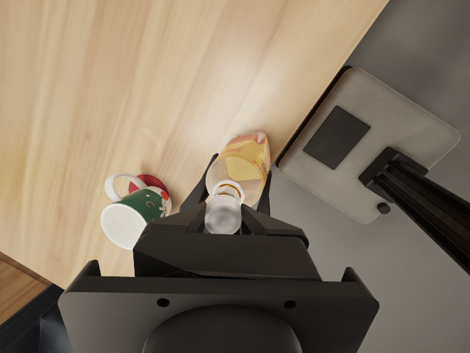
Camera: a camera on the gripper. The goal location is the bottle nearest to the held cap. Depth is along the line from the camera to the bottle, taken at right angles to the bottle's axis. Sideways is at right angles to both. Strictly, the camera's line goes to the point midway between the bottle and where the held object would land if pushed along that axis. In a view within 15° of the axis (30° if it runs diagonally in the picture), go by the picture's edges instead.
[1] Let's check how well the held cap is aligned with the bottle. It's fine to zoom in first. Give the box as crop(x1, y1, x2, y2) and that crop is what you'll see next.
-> crop(180, 160, 280, 260)
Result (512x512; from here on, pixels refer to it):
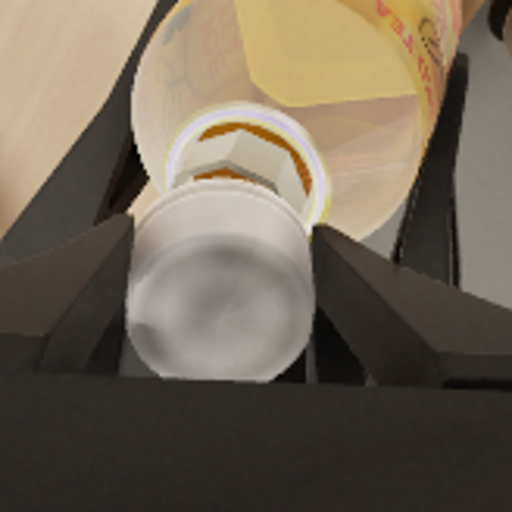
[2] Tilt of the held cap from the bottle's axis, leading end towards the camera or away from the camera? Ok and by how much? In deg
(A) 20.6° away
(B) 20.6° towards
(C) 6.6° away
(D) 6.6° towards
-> C
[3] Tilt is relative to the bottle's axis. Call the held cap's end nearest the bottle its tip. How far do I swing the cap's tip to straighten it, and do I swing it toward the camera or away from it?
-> 6.6°, toward the camera
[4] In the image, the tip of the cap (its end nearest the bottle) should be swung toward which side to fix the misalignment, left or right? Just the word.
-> right
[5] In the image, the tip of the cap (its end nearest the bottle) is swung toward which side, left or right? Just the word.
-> left
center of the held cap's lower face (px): [219, 261]
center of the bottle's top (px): [225, 222]
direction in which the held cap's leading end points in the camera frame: [-0.06, -0.36, 0.93]
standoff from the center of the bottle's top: 12.2 mm
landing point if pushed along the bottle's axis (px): [237, 225]
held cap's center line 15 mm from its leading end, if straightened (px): [194, 313]
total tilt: 14.7°
